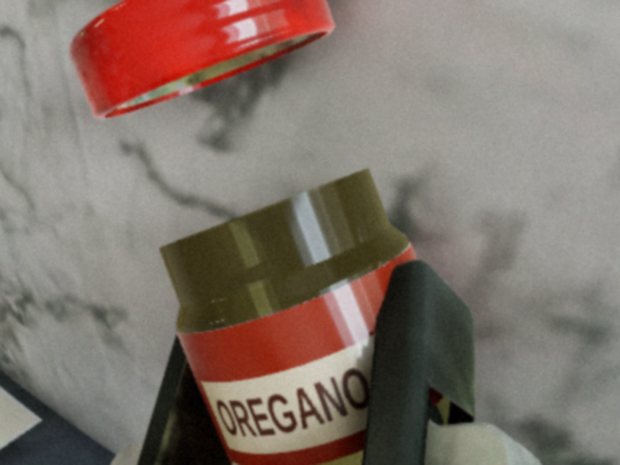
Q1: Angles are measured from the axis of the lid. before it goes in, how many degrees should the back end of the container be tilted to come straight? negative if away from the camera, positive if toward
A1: -11°
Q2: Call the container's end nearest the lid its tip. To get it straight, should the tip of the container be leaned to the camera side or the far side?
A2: Lean it 11° to the camera side.
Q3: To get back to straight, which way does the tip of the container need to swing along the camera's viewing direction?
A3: Toward the camera
